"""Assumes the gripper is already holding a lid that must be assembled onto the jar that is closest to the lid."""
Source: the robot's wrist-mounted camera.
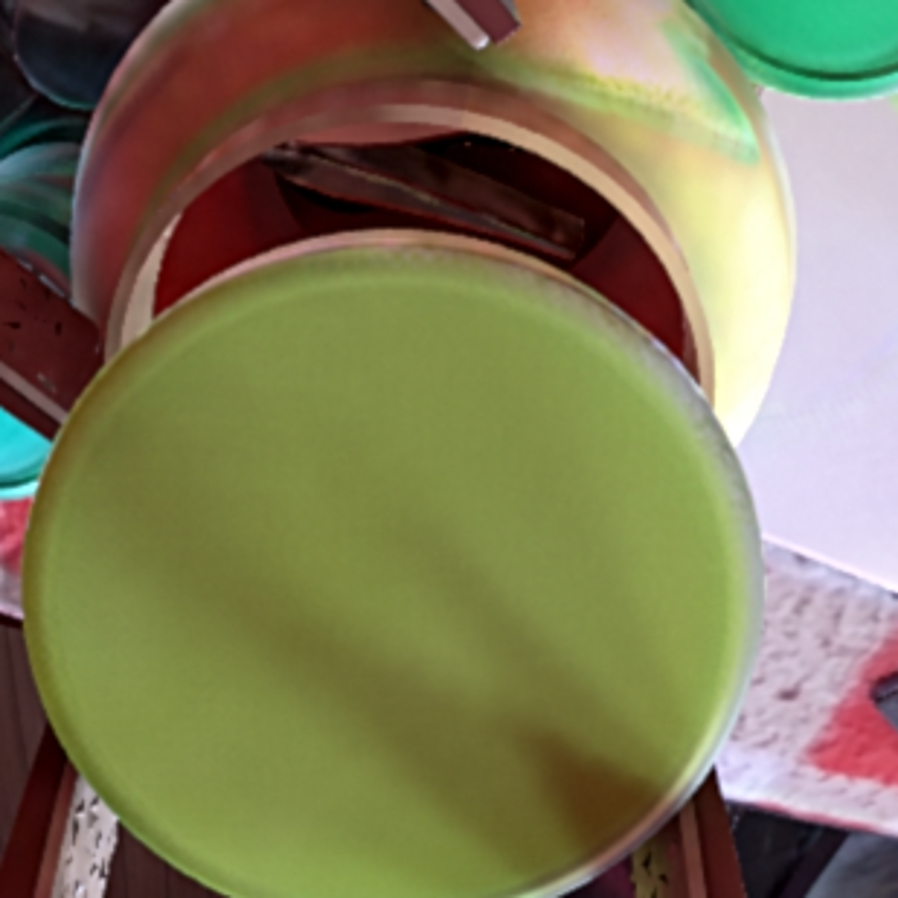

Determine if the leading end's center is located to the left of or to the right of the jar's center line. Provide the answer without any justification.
Right
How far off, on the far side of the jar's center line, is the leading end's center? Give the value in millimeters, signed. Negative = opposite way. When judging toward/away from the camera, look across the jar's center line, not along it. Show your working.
Leading end at (393, 582), jar at (404, 409)
Gap along the axis ≈ 16.7 mm
Pushed straight on, it lands at (405, 503)
Its miss has a component of 93.3 px to the far side
Scale that way ≈ 6.48 px/mm
Offset = 93.3 / 6.48 = 14.4 mm
Answer: 14.4
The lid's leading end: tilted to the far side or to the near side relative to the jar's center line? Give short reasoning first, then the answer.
If it were straight, the lid would be seen about 39° from end-on
It's seen about 22° from end-on
Its tail end leans 39 - 22 = 17° to the near side, so its leading end points to the far side
Answer: Far side
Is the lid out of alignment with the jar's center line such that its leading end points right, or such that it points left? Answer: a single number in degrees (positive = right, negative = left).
-3
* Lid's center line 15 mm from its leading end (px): (393, 634)
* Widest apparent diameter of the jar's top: 614 px
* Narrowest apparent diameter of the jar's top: 533 px
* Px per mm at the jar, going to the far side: 6.8
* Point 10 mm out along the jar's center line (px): (397, 451)
